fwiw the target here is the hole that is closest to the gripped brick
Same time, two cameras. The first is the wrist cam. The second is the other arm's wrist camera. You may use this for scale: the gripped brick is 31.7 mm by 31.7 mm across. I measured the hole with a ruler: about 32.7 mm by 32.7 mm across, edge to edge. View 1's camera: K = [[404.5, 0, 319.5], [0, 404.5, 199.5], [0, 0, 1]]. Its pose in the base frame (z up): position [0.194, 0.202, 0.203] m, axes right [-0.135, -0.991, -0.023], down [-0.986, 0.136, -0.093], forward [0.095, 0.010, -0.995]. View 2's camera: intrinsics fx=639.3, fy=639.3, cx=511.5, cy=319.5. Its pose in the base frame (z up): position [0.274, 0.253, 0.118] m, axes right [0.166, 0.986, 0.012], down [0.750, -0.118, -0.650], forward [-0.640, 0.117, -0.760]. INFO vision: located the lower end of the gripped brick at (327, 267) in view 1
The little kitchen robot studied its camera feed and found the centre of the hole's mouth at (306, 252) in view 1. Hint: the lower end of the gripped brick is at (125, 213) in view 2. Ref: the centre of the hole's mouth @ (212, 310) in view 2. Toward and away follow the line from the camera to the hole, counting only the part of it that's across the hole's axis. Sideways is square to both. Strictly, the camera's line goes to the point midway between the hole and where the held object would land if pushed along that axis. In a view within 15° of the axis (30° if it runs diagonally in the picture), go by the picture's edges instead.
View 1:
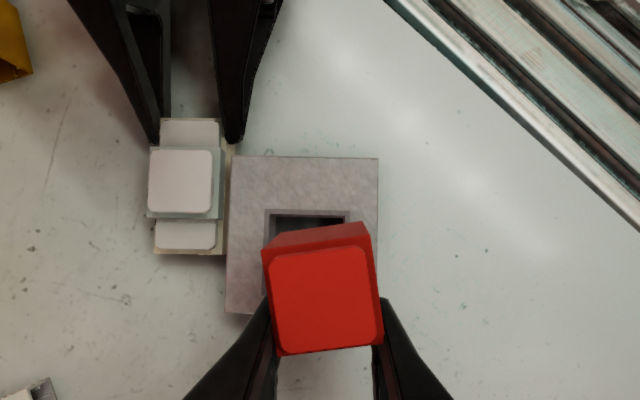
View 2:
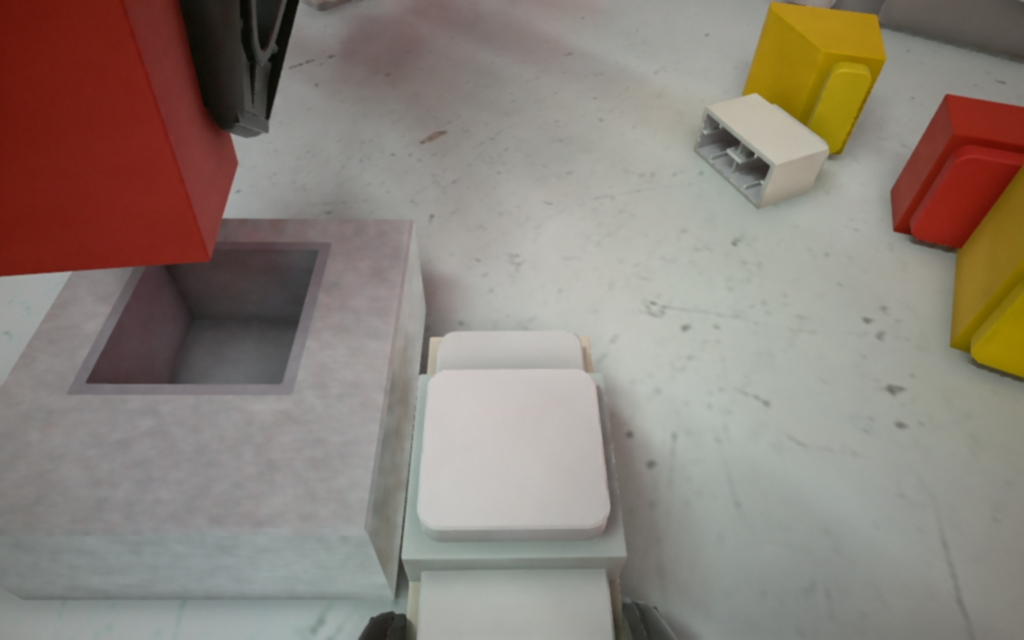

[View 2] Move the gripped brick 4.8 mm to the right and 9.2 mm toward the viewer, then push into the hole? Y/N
No. Swing the gripped brick's back end 6.0° to the left and 5.9° toward the viewer, pivoting on its leading end. Roll it 9.8° clockwise, as seen from its back end. Then make that move, and slide it straight in.
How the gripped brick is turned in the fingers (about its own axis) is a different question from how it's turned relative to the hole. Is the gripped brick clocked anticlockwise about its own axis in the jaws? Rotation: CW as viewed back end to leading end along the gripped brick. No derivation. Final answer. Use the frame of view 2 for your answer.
Yes
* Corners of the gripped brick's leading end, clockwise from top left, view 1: (279, 232), (362, 220), (374, 303), (292, 313)
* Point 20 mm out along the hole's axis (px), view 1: (303, 254)
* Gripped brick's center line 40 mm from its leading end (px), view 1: (322, 298)
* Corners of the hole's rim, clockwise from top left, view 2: (154, 248), (319, 249), (281, 384), (84, 383)
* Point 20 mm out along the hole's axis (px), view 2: (169, 227)
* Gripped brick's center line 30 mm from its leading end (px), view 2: (44, 21)
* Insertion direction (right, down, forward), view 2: [-0.01, 0.65, 0.76]
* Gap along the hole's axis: 19.0 mm
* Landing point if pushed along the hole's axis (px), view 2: (170, 291)
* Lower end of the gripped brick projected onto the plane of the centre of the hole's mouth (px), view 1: (327, 264)
